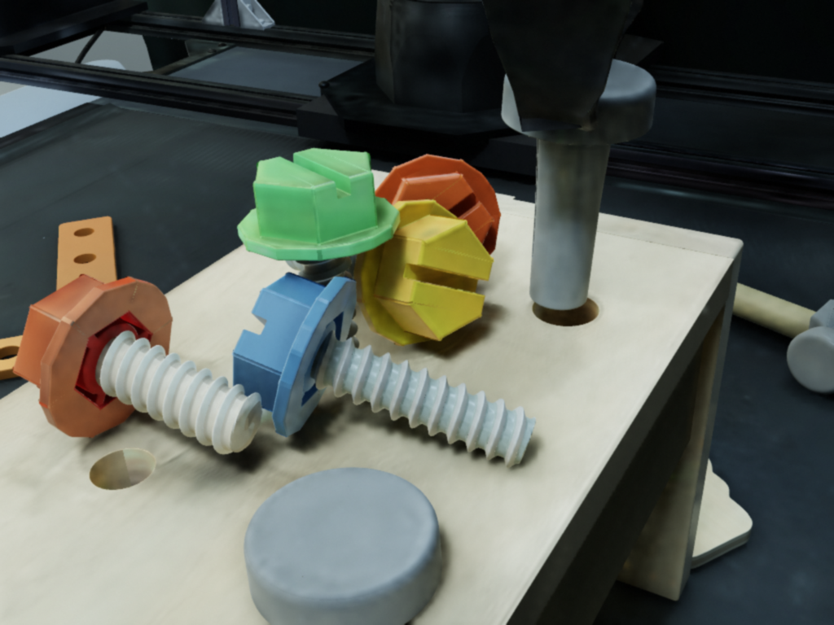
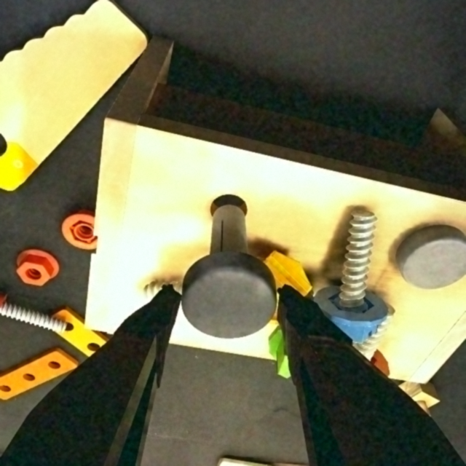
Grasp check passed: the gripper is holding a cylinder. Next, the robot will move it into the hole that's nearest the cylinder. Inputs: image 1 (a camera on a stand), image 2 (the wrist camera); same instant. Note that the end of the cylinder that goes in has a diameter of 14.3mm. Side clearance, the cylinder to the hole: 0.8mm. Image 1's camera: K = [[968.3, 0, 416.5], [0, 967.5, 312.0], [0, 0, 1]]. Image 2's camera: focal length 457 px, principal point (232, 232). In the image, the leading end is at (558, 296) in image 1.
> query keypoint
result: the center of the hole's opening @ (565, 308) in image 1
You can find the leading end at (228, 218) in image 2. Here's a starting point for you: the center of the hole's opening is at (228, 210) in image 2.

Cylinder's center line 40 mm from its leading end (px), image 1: (573, 140)
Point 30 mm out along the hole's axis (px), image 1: (570, 196)
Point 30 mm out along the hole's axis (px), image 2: (228, 254)
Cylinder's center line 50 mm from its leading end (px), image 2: (229, 297)
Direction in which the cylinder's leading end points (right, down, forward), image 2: [-0.01, -0.57, 0.82]
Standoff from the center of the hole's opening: 3.4 mm
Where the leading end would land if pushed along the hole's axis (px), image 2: (228, 213)
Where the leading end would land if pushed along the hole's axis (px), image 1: (557, 308)
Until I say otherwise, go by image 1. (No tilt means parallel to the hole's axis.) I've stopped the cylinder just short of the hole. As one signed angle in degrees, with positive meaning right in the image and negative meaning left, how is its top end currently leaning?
3°
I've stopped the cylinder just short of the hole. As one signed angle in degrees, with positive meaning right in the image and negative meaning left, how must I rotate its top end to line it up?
-3°
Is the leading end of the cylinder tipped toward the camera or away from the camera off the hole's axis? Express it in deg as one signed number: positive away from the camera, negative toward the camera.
0
